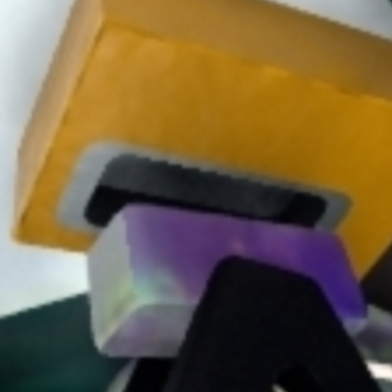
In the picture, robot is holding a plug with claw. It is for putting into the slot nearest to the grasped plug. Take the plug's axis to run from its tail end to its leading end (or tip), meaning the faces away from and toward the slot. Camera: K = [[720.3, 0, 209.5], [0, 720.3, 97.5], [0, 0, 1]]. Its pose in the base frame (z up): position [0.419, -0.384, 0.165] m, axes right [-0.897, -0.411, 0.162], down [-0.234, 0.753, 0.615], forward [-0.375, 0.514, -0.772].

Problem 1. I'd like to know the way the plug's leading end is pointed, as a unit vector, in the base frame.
[0.11, -0.13, -0.99]
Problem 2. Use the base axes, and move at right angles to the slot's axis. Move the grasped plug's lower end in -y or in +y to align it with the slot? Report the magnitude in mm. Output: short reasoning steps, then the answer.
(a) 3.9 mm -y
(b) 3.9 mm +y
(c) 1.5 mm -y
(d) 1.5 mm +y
Move right ≈ -0.3 mm, along [-0.84, -0.55, 0.00]
Move away from the camera ≈ 4.5 mm, along [-0.55, 0.84, 0.00]
y: -0.3 × -0.55 + 4.5 × 0.84 = 3.9 mm
=> b
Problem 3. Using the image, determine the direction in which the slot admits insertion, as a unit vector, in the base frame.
[0.00, 0.00, -1.00]
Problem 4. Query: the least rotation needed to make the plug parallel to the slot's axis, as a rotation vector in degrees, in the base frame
[7, 6, 0]
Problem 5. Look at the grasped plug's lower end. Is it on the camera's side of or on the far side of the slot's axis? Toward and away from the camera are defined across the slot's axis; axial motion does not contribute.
camera's side
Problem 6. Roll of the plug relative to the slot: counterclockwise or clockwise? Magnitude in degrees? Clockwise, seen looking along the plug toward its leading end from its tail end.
clockwise, 4 deg
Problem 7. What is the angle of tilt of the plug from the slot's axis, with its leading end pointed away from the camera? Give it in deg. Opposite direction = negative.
-9
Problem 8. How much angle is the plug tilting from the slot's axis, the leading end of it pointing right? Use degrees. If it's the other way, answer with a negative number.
-1
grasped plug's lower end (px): (217, 237)
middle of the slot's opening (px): (209, 210)
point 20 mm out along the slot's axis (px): (233, 315)
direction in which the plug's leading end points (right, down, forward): [-0.20, -0.73, 0.66]
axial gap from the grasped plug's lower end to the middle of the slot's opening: 9.5 mm
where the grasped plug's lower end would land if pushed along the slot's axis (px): (207, 191)
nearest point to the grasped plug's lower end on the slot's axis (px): (220, 257)
